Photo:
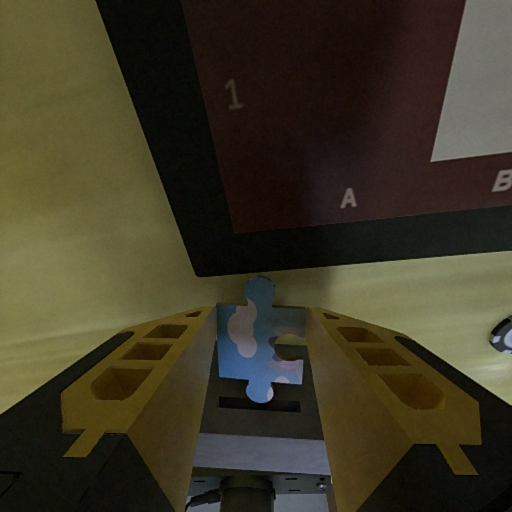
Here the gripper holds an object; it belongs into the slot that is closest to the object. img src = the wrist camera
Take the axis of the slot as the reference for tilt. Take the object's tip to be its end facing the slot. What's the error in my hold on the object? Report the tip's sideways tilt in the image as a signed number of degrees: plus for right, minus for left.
4°

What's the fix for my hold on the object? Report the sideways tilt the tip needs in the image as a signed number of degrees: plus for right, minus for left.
-4°

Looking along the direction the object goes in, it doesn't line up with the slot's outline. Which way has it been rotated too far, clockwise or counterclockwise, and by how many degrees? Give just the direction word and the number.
clockwise 5

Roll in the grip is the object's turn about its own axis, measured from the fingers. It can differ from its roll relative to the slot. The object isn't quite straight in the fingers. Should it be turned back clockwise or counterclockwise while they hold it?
It should be turned back counterclockwise, 6 degrees.

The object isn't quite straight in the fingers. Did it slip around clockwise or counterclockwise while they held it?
It slipped around clockwise, 6 degrees.

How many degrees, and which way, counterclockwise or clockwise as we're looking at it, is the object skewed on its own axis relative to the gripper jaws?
6 degrees clockwise

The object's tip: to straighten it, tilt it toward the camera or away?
Away, by 13°.
